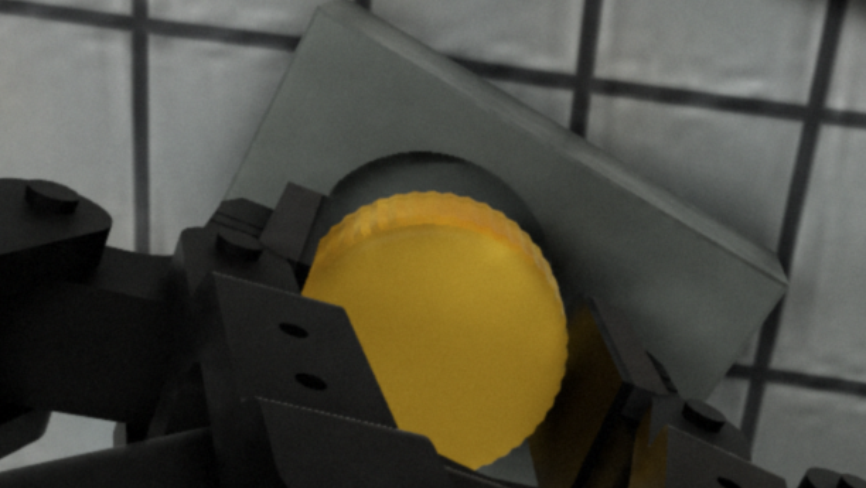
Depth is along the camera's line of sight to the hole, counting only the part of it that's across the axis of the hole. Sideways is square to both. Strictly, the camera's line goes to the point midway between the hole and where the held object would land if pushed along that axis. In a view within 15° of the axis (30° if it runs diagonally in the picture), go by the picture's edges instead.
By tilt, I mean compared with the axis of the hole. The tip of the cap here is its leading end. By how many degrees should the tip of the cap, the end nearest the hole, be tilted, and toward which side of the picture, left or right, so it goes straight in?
9° to the right
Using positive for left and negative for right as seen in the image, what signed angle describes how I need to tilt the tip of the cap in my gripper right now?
-9°
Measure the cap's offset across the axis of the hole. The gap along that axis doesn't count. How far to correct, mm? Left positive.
3 mm
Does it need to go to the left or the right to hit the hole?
left
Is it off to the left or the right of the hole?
right
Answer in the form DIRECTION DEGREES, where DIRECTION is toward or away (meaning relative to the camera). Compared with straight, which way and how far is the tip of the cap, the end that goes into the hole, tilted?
away 5
